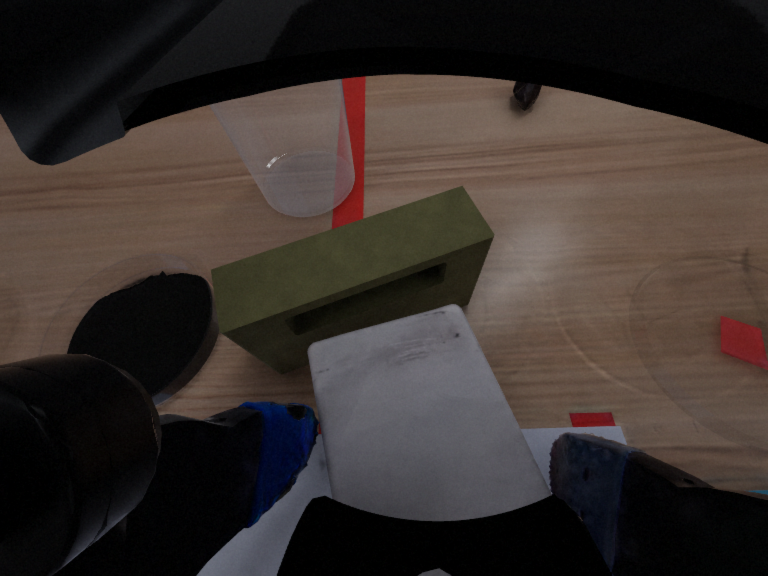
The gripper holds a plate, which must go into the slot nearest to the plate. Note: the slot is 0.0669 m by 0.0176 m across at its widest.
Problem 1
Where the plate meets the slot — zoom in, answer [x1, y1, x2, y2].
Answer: [150, 196, 530, 576]
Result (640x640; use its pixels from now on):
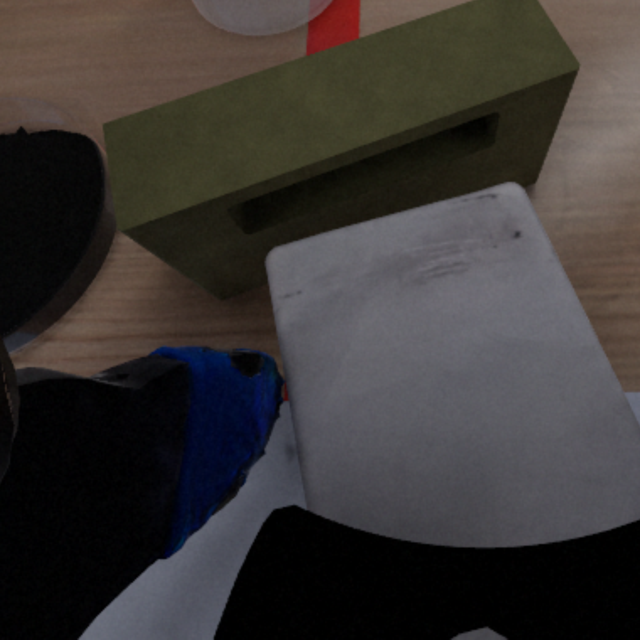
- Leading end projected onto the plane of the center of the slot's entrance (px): (379, 180)
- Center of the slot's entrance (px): (369, 174)

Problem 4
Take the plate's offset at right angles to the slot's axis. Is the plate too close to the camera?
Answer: No.
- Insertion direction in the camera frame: [-0.35, -0.82, 0.45]
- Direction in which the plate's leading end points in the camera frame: [-0.27, -0.79, 0.55]

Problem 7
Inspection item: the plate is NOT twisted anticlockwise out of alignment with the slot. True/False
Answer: True

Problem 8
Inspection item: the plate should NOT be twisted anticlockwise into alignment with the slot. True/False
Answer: False
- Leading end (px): (395, 221)

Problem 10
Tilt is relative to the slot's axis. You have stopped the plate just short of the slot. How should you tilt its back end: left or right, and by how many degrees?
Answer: Right, 3°

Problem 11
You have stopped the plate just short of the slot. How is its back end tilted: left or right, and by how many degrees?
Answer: Left, 3°
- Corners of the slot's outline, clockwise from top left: (223, 209), (500, 109), (494, 145), (246, 235)
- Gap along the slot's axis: 11.8 mm

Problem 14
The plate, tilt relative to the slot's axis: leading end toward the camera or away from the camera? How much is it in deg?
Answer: Away, 6 degrees

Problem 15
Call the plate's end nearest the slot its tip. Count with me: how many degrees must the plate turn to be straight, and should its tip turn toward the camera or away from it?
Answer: 6 degrees, toward the camera.
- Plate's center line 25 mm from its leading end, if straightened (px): (435, 321)
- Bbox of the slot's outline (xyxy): [223, 109, 500, 235]
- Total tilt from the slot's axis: 7 degrees
